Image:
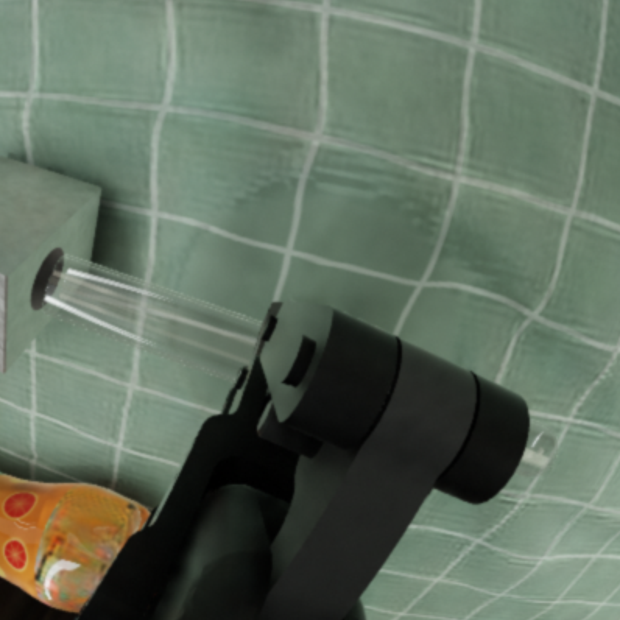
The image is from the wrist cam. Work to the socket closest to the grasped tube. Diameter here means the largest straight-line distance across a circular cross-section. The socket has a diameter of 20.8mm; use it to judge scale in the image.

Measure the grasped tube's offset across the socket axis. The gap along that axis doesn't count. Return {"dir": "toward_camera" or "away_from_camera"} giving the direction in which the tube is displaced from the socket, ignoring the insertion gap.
{"dir": "away_from_camera"}
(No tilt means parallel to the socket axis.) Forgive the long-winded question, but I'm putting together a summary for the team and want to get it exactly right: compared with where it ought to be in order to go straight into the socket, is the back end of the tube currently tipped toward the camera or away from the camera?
Away
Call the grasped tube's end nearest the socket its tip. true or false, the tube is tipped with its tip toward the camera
true
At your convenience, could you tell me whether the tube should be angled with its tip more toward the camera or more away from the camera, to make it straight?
Away
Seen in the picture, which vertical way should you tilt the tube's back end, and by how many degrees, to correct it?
Down, 2°
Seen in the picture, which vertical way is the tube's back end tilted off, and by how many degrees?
Up, 2°
